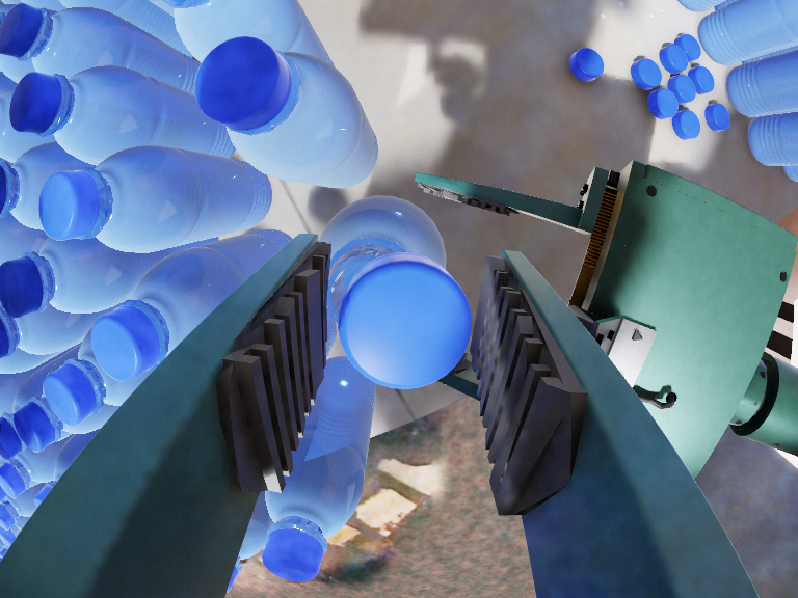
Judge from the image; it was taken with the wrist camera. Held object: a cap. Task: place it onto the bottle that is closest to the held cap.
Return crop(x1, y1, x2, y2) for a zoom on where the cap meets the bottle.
crop(240, 110, 540, 410)
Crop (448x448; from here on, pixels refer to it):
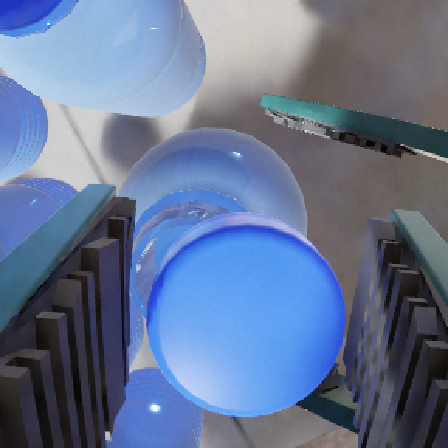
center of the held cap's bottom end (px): (242, 303)
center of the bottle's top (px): (190, 279)
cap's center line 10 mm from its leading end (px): (246, 320)
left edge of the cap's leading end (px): (151, 304)
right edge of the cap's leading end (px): (331, 302)
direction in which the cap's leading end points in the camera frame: [-0.05, -0.21, 0.98]
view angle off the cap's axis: 14.8°
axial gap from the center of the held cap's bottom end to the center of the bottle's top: 17 mm
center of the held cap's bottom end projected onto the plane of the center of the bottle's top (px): (242, 277)
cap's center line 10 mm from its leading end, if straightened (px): (241, 324)

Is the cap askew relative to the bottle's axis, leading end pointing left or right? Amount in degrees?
left, 3.8°

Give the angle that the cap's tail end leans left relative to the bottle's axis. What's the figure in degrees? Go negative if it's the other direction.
-3.8

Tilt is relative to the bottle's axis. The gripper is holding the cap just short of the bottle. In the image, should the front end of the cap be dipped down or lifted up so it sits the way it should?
up

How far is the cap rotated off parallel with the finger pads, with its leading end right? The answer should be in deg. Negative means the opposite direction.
-4.1
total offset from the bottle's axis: 10 mm
